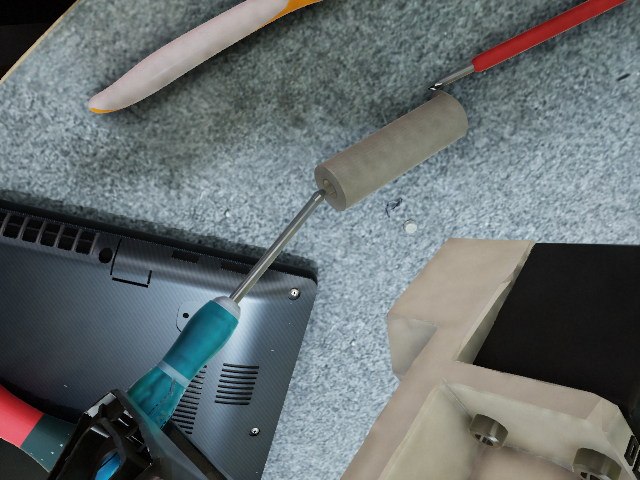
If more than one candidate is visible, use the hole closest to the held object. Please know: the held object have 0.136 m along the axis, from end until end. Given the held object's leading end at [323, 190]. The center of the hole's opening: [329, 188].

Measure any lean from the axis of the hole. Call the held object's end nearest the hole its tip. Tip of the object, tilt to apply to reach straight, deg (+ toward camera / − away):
2°

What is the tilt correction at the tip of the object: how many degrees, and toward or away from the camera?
2° toward the camera

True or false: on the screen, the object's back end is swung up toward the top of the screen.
False

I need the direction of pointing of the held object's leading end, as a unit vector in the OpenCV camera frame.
[0.57, -0.75, 0.34]

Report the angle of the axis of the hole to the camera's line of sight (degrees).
66

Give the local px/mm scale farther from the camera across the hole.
1.1

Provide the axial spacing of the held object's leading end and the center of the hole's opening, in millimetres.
2
